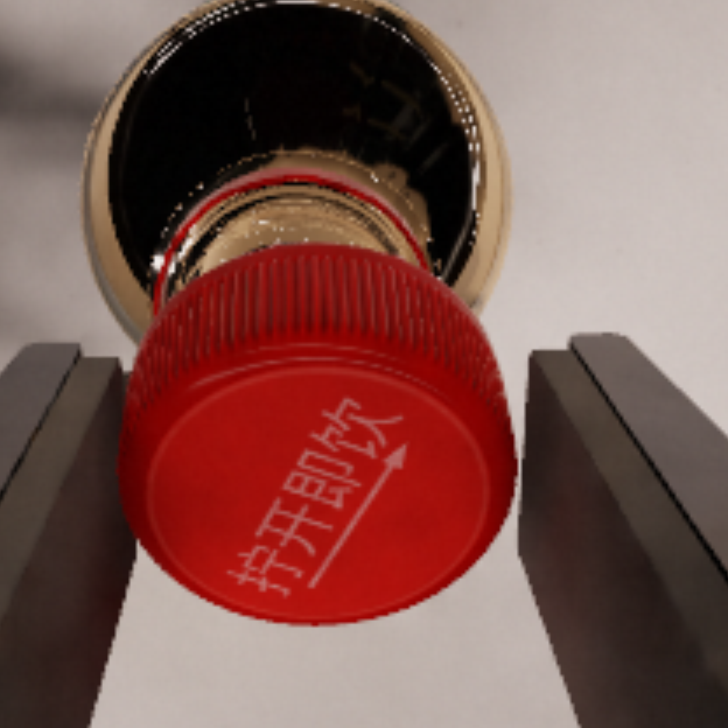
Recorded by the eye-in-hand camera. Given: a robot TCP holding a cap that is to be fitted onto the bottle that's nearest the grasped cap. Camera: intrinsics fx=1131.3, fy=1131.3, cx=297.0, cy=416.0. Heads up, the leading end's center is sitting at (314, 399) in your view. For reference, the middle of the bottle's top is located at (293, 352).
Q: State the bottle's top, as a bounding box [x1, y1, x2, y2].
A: [165, 226, 423, 469]
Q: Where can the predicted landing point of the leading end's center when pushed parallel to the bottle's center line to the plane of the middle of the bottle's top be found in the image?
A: (313, 327)
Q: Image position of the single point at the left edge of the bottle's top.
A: (163, 353)
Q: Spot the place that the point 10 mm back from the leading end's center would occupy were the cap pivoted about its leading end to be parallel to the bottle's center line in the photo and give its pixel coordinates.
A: (316, 450)
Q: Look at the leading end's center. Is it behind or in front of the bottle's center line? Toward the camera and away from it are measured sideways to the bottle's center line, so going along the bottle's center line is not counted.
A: In front
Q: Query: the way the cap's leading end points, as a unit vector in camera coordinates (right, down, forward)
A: [-0.01, -0.62, 0.78]
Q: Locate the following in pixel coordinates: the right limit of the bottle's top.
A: (423, 352)
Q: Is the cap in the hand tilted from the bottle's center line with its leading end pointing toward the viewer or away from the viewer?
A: Toward
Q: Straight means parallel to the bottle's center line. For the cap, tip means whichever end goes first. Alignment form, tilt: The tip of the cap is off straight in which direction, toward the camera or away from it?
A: The tip is off straight by 16° toward the camera.
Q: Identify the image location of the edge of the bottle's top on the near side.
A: (293, 224)
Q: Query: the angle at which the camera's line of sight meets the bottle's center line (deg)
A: 20
